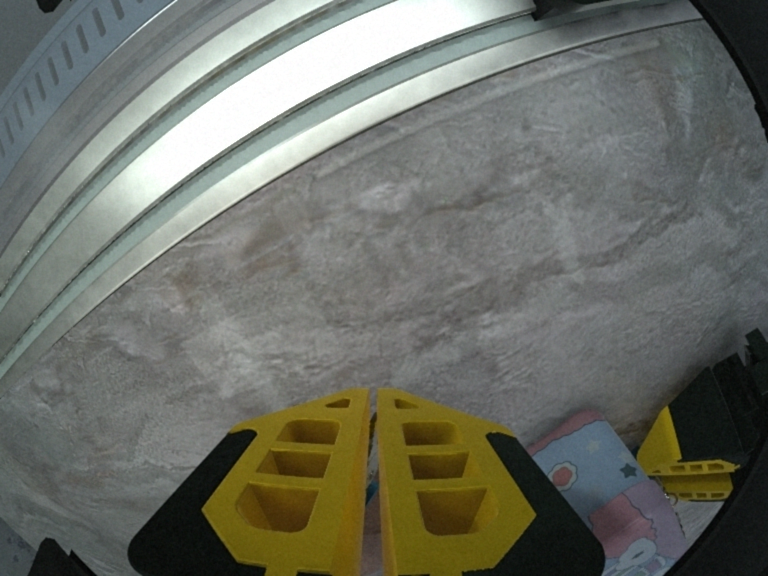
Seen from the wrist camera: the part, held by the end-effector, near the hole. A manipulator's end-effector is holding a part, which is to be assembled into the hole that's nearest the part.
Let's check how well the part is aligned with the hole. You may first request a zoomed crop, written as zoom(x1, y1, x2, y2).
zoom(290, 350, 490, 550)
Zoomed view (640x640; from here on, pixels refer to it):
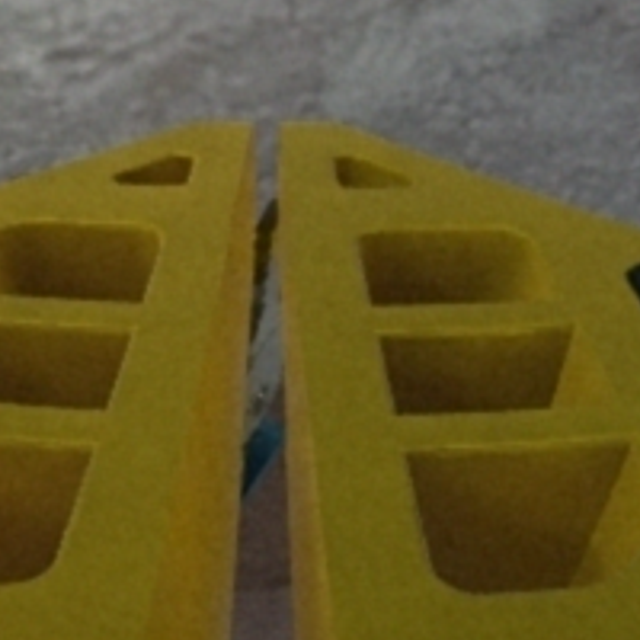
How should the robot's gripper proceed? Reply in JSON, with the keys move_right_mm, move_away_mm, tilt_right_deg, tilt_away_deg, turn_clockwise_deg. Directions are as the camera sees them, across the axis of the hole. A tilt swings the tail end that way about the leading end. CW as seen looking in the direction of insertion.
{"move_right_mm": -0.2, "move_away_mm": 3.0, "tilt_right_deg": 1, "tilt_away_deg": 1, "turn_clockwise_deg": 0}
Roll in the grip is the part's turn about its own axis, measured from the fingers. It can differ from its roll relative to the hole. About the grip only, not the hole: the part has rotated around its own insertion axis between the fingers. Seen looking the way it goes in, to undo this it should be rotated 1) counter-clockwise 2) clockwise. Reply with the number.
1
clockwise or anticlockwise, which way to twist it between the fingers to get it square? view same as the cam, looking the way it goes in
anticlockwise
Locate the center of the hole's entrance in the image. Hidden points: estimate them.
(234, 480)
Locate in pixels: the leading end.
(246, 426)
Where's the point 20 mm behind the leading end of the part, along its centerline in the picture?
(264, 296)
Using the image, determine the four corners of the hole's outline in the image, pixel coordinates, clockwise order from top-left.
(252, 426), (282, 439), (216, 538), (183, 523)
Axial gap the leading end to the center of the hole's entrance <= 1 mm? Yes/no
No
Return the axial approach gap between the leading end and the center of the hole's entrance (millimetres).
13.9 mm
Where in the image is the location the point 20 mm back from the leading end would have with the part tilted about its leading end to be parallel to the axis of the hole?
(268, 293)
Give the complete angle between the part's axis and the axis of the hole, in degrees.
2 degrees
